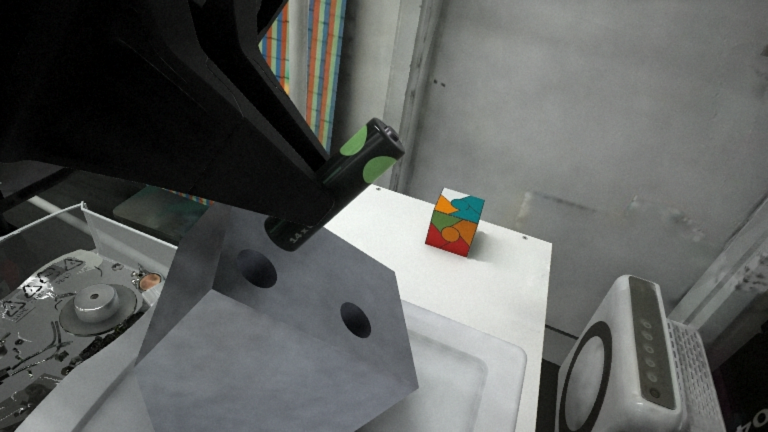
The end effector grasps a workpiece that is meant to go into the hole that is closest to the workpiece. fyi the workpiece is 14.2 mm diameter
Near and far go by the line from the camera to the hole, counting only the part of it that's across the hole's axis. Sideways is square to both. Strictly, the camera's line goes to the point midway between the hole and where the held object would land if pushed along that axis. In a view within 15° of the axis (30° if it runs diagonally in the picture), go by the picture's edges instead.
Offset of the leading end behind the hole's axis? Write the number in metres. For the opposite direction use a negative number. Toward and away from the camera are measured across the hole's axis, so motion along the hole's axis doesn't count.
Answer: 0.0095

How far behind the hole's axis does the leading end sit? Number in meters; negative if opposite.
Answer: 0.0095

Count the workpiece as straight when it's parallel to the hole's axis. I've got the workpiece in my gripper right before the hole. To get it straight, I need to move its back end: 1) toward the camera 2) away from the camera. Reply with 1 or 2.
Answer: 1

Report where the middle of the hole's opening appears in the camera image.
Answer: x=257, y=268

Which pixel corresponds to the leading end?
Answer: x=280, y=235

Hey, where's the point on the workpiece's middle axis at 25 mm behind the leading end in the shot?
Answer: x=333, y=187

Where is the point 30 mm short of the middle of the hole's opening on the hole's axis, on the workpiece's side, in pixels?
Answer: x=318, y=208

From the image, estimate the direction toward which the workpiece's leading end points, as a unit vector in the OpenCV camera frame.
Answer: [-0.73, 0.61, 0.32]

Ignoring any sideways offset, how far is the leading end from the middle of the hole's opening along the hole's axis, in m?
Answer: 0.0085 m

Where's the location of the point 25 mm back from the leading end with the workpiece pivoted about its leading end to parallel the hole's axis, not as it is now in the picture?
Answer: x=329, y=185

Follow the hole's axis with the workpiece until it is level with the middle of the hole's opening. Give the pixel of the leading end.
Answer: x=264, y=250
